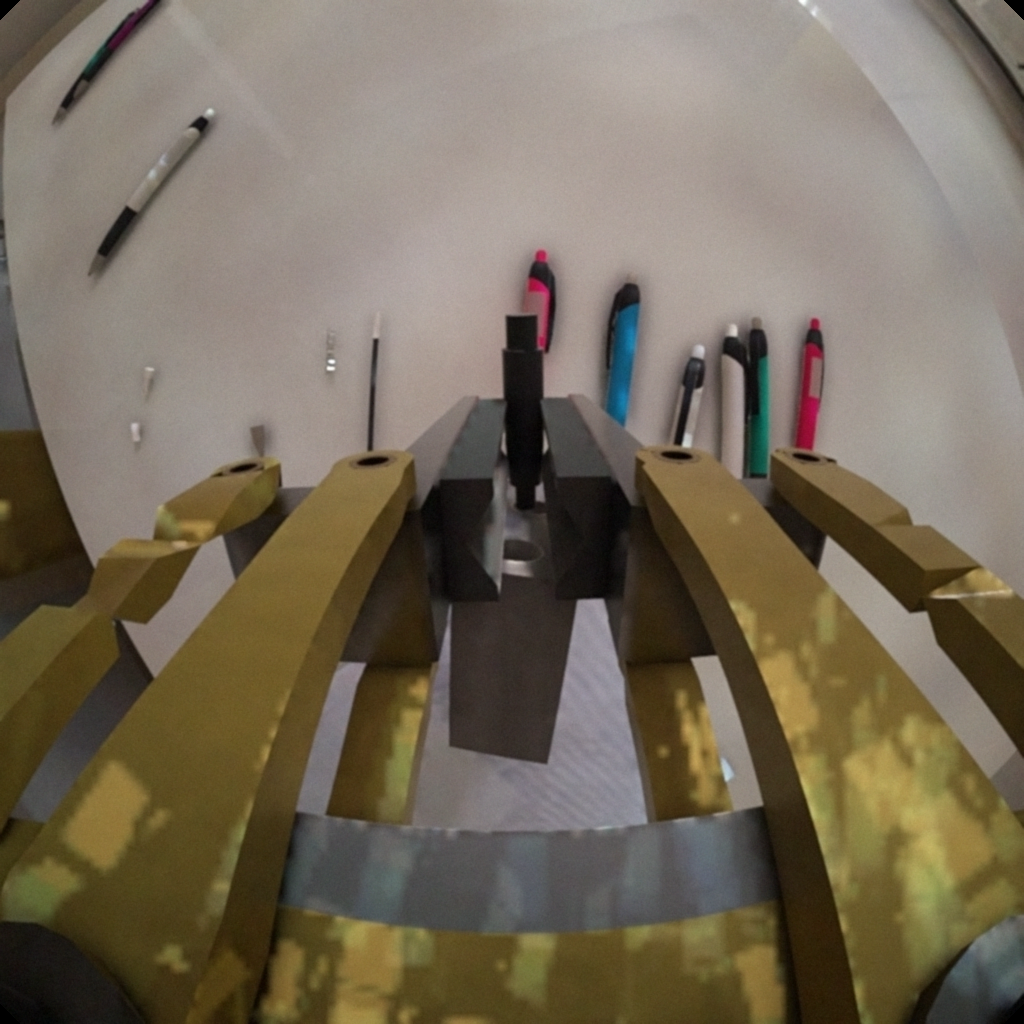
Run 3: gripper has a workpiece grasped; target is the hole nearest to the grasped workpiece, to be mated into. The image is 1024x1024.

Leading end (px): (525, 505)
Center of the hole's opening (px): (533, 507)
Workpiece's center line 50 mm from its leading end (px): (521, 329)
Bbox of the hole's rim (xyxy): [512, 500, 554, 514]
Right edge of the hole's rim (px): (554, 509)
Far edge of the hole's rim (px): (534, 500)
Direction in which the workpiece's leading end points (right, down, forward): [0.03, 0.89, 0.45]
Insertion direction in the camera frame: [-0.08, 0.93, 0.35]
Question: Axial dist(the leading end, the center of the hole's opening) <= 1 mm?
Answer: Yes
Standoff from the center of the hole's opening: 0.8 mm
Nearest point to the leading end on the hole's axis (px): (533, 504)
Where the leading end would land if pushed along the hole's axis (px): (525, 508)
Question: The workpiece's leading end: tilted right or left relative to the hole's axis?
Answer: Right
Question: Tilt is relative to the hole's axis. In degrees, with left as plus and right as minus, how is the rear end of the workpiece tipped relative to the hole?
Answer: +6°
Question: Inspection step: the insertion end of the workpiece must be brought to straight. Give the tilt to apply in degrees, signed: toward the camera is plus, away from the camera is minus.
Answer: 7°
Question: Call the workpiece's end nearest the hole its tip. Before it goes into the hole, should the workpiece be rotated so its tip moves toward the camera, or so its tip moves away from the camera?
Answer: It should be rotated so its tip moves toward the camera.
